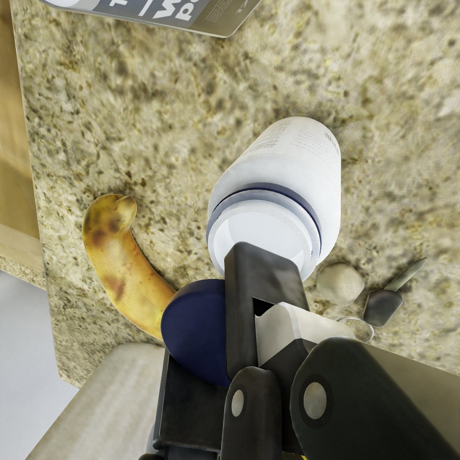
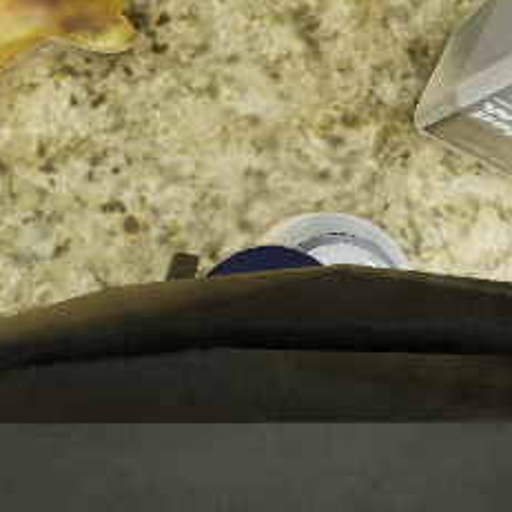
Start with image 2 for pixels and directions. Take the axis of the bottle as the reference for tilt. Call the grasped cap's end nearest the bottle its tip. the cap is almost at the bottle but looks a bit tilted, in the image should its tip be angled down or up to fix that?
its tip should be angled down.
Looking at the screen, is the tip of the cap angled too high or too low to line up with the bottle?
Too high
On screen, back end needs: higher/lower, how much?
Higher, 2°
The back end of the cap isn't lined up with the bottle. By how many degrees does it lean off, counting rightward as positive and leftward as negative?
+2°
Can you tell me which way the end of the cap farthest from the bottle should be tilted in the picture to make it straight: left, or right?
Left
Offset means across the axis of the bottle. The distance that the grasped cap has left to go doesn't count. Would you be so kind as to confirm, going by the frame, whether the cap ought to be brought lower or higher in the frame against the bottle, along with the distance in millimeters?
Higher, 1.8 mm
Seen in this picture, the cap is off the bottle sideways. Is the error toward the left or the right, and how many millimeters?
Toward the left, 18.8 mm
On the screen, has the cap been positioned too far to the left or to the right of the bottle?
It has been positioned too far to the left.
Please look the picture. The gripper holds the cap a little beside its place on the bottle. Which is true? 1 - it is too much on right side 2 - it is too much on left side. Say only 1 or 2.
2
